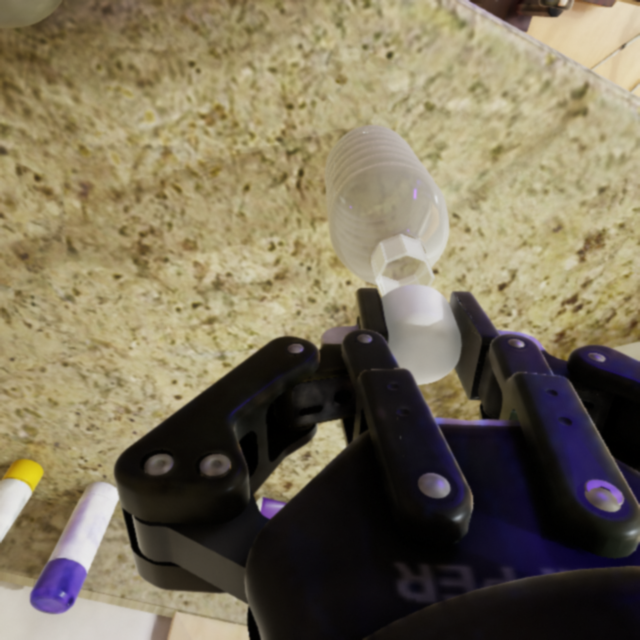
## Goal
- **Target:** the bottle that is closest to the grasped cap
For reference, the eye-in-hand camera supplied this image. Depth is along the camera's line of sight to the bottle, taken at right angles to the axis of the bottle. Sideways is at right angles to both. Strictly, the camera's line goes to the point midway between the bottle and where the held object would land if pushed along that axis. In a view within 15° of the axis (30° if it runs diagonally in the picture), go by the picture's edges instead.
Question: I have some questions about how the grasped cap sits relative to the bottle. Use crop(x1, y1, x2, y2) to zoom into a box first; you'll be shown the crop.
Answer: crop(300, 210, 500, 410)
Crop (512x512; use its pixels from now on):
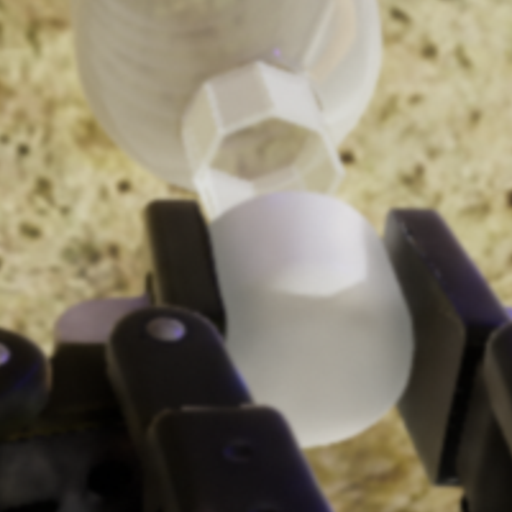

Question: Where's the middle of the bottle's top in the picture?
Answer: (269, 177)

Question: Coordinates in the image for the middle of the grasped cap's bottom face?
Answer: (284, 280)

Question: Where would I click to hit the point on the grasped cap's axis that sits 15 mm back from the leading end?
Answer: (301, 340)

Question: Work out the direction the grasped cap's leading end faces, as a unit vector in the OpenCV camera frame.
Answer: [0.02, -0.52, 0.85]

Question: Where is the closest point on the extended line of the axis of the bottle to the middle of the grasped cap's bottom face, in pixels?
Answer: (293, 251)

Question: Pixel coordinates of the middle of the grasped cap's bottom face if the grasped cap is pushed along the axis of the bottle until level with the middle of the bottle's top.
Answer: (261, 204)

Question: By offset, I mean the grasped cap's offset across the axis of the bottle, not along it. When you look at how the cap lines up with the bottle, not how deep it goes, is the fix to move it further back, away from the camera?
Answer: No

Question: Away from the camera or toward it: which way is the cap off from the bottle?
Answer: away
